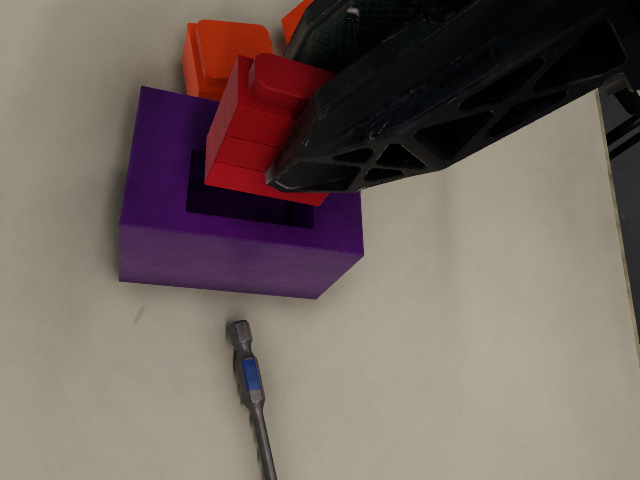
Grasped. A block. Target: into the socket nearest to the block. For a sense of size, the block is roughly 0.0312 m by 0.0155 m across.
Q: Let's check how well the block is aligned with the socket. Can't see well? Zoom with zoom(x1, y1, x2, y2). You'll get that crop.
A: zoom(100, 40, 380, 320)
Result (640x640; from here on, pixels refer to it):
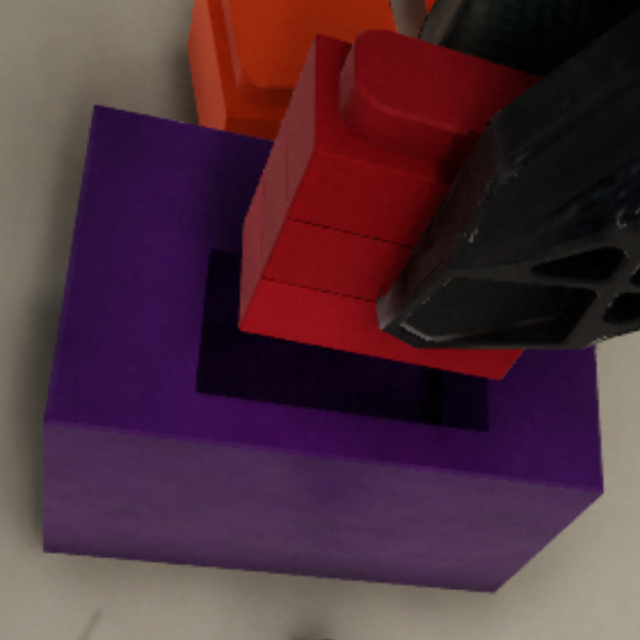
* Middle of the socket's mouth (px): x=350, y=341
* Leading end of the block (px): x=374, y=302
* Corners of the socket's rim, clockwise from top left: x=209, y=248, x=486, y=296, x=488, y=432, x=195, y=392
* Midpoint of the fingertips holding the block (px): x=389, y=259
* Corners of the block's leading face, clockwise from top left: x=243, y=221, x=492, y=278, x=501, y=381, x=238, y=331
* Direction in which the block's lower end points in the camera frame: [-0.41, 0.48, 0.77]
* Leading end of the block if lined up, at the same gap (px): x=368, y=302
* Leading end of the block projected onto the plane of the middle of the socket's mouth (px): x=356, y=341
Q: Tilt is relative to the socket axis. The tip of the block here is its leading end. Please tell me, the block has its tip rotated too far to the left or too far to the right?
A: Too far to the left.
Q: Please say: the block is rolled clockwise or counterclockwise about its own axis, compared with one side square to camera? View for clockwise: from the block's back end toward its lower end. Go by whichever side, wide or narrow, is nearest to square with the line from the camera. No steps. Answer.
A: Counterclockwise
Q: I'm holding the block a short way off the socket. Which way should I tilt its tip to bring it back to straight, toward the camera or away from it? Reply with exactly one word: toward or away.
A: away
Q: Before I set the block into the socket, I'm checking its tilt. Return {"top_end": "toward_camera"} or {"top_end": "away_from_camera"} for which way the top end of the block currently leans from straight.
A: {"top_end": "away_from_camera"}
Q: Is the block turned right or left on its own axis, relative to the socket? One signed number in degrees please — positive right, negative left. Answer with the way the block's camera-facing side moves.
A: +0.9
